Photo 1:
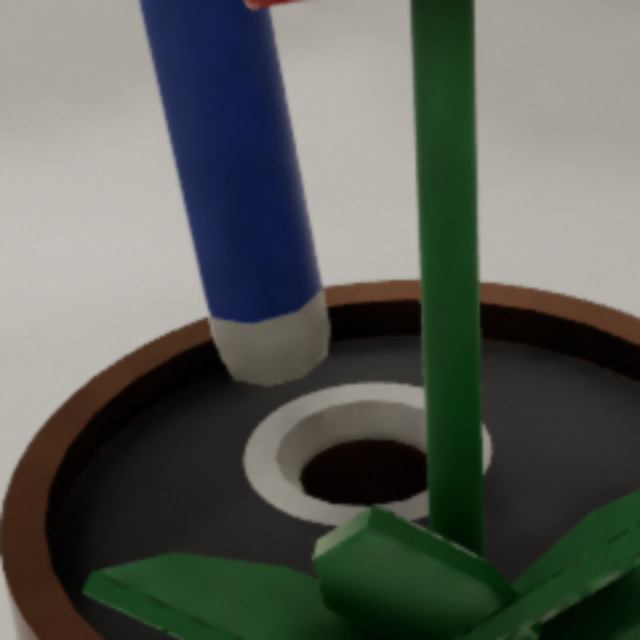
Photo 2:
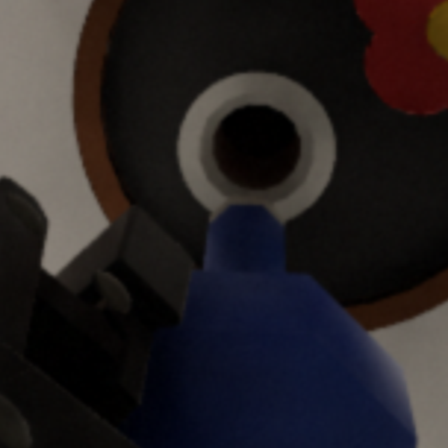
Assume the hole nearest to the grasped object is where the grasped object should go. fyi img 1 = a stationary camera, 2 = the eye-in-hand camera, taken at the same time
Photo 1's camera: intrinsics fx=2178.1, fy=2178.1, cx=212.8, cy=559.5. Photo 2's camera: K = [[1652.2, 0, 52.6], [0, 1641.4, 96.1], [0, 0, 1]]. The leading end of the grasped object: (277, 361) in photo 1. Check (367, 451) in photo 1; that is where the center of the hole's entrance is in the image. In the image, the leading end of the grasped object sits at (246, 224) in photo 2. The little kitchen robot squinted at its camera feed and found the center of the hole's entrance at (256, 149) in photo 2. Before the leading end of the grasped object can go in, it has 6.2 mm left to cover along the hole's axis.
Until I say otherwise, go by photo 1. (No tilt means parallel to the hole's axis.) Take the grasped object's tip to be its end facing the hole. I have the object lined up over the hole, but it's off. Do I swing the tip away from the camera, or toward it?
Away from the camera.

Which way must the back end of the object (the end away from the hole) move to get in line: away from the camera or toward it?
Toward it

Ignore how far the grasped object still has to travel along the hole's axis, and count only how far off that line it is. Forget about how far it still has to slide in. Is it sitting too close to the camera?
No

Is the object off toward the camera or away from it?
away

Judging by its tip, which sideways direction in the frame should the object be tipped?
Left

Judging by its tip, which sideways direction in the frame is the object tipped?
Right
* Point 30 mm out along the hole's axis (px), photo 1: (349, 147)
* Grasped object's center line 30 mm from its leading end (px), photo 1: (211, 46)
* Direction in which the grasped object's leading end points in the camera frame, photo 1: [0.19, 0.81, 0.55]
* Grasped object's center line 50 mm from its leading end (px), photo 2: (239, 362)
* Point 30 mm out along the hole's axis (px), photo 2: (252, 182)
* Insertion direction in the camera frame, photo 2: [0.14, -0.11, 0.98]
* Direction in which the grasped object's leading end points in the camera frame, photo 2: [0.13, -0.23, 0.97]
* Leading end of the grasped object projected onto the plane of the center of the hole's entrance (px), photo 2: (247, 216)
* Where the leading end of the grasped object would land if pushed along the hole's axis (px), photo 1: (282, 418)
